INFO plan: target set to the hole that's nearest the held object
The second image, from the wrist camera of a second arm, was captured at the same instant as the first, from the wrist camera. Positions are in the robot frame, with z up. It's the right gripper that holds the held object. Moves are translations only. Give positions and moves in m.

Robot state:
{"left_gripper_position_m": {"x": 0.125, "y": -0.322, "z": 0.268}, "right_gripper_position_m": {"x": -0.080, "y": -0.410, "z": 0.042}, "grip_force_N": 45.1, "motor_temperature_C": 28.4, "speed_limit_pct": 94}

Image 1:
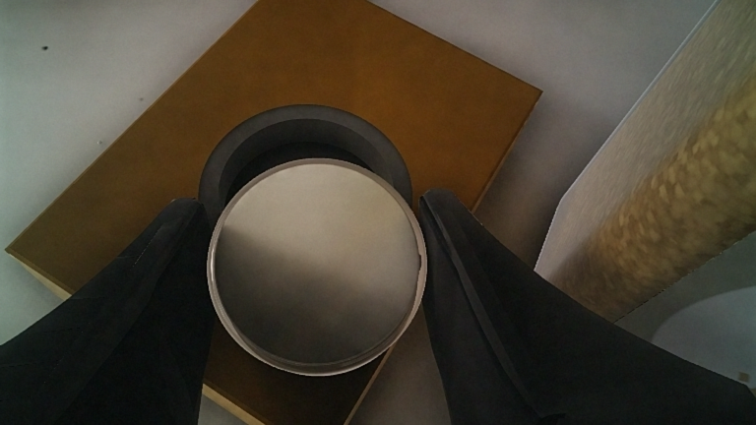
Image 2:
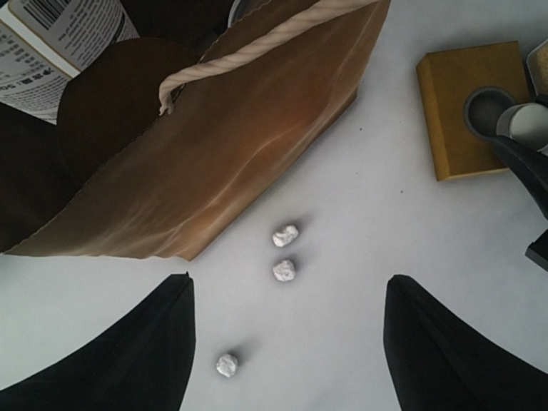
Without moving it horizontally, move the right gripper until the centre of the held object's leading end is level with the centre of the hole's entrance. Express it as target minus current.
{"x": 0.000, "y": 0.000, "z": -0.007}
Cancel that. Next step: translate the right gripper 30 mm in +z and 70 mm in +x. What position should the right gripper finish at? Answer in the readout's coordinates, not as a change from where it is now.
{"x": -0.010, "y": -0.410, "z": 0.072}
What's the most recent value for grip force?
45.1 N
